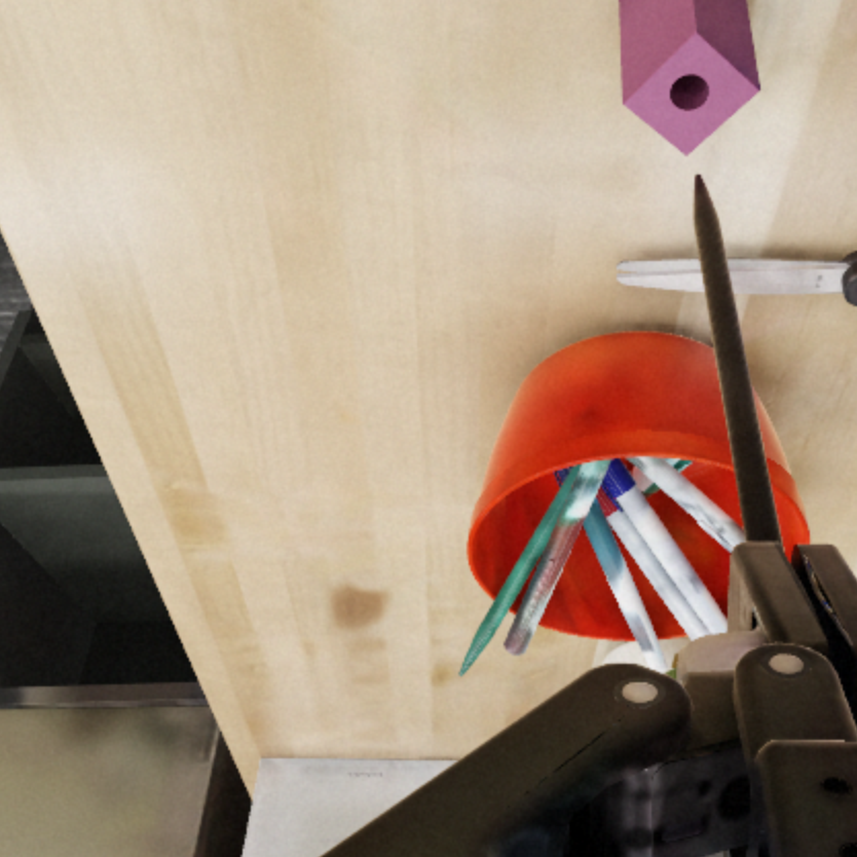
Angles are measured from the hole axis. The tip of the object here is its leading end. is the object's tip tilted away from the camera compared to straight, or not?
yes
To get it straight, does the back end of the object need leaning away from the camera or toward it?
Away from the camera
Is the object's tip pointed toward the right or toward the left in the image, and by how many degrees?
Toward the left, 2°
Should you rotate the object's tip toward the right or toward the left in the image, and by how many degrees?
Toward the right, 2°
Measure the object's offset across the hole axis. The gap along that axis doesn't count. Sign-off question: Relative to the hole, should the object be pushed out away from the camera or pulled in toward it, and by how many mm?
In toward the camera, 3.0 mm
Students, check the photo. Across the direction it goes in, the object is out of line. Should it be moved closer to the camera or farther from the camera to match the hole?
Closer
